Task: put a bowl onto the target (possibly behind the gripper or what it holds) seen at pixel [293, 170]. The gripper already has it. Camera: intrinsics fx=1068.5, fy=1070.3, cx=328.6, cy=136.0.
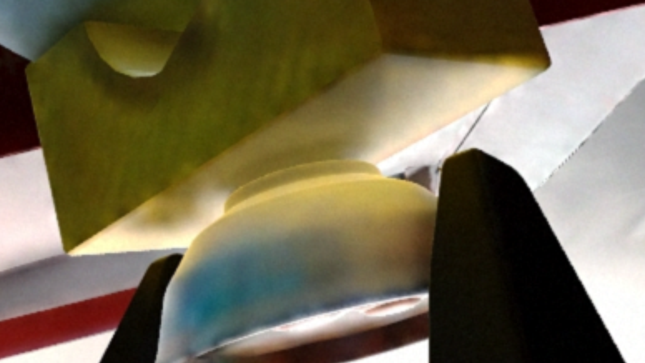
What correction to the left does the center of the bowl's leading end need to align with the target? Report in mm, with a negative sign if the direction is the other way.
0.4
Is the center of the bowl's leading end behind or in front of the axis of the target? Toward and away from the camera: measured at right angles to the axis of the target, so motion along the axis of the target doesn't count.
behind
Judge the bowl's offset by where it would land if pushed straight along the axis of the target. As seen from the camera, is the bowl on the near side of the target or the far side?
far
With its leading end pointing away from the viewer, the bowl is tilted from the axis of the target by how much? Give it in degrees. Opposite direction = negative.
2.4
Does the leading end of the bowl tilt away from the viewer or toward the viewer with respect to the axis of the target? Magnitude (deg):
2.4° away
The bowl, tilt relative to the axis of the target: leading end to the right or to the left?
right
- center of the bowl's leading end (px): [301, 188]
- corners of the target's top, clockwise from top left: [60, 258], [386, 48], [560, 68], [235, 246]
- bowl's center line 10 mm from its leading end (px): [320, 268]
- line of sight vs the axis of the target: 74.4°
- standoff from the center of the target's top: 1.9 mm
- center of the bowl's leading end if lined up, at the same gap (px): [297, 185]
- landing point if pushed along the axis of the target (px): [297, 173]
